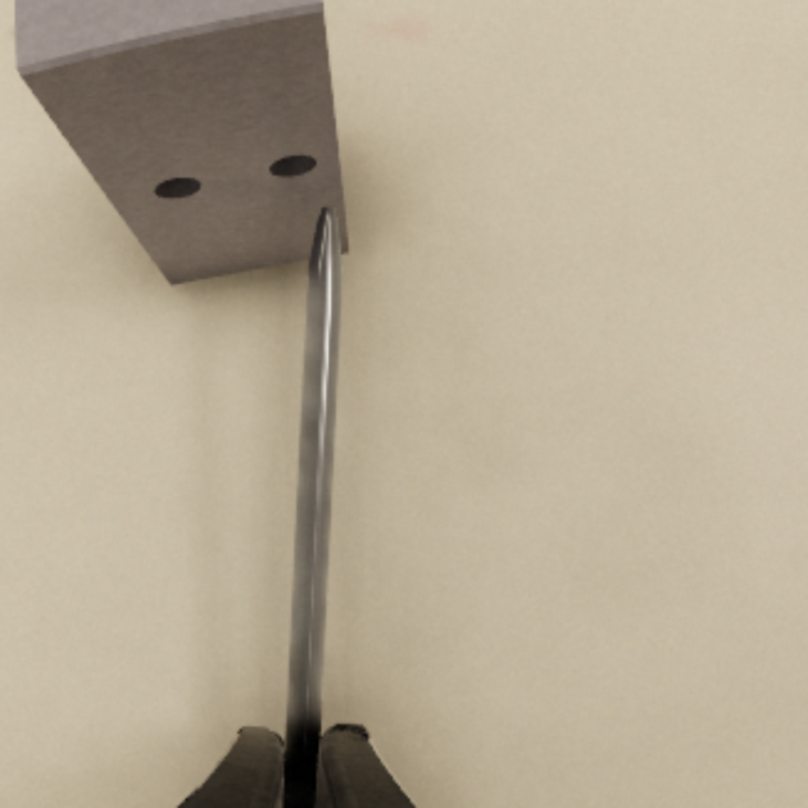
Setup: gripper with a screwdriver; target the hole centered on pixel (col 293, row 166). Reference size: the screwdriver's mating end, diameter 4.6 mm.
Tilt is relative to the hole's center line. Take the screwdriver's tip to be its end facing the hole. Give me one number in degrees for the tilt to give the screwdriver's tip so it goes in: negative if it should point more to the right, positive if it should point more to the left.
+12.3°
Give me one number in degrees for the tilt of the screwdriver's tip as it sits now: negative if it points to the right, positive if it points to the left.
-12.3°
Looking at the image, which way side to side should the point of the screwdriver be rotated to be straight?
Left
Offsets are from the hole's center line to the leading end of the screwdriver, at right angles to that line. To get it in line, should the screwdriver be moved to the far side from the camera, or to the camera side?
To the camera side, 9 mm.
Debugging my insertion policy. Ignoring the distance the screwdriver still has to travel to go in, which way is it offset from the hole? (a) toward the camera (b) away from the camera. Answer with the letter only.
b
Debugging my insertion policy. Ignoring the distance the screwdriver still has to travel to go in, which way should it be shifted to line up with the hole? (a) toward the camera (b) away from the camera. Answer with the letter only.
a
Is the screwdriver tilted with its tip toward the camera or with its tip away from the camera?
It's tilted 5.5° with its tip toward the camera.
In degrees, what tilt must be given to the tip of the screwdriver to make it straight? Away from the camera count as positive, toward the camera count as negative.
+5.5°
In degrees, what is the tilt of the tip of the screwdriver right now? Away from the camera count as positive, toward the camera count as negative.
-5.5°
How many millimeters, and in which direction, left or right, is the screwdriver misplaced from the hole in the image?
3 mm, right
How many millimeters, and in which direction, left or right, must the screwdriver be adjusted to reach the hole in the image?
3 mm, left
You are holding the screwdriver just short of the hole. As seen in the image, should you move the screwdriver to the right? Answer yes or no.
No
